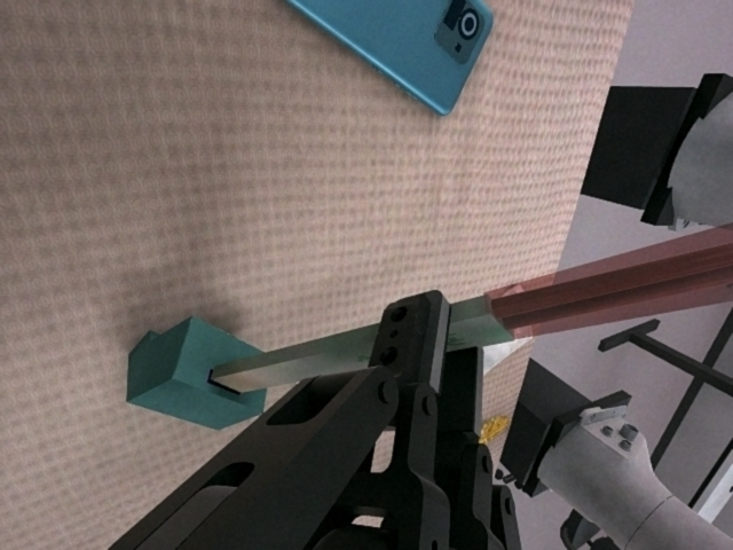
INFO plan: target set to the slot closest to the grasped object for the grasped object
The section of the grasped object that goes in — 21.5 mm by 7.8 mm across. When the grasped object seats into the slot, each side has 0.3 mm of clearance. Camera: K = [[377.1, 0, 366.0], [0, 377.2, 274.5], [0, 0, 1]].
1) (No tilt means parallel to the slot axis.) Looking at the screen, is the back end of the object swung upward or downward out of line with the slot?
downward

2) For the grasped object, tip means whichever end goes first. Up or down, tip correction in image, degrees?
Down 7°

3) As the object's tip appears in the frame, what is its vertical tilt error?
Tip tilted up

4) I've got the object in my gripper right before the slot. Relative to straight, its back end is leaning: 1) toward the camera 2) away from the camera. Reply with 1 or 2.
1

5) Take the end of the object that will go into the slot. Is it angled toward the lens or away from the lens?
Away from the lens
